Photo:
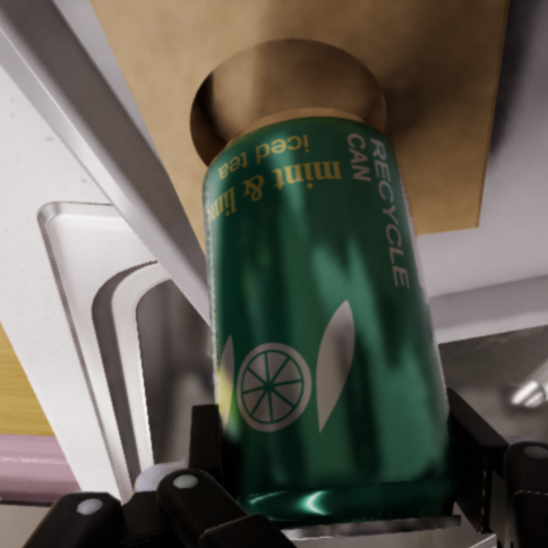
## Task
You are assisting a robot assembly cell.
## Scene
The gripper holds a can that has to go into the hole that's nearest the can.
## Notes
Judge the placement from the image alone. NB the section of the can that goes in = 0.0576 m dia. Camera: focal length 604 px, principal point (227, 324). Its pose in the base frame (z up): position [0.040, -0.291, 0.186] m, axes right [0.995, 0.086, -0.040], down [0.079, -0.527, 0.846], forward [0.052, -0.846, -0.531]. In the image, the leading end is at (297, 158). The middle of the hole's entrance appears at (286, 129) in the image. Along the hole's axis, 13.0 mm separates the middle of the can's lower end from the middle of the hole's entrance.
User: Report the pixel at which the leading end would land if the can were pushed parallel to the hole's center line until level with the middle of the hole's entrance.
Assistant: (296, 128)
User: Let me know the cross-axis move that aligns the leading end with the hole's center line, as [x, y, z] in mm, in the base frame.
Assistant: [-3.0, -0.6, 0.0]
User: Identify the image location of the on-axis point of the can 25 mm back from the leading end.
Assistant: (307, 234)
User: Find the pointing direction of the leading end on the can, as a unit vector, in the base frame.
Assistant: [-0.13, 0.22, -0.97]
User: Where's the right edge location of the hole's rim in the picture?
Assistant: (385, 123)
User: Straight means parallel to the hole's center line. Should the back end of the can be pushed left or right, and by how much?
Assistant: Left, 5°
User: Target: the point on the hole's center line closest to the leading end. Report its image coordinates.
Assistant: (287, 158)
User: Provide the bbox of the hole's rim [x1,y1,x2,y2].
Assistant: [189, 38, 386, 197]
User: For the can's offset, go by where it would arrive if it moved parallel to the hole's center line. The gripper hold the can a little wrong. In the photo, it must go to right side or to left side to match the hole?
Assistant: Left side
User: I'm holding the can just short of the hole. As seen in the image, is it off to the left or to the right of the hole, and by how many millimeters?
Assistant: To the right, 3.0 mm
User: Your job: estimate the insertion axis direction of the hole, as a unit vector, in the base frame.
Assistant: [0.00, 0.00, -1.00]
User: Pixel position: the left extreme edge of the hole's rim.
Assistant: (190, 134)
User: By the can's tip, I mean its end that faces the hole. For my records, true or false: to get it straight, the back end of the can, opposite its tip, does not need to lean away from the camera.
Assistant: True
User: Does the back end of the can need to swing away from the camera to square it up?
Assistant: No
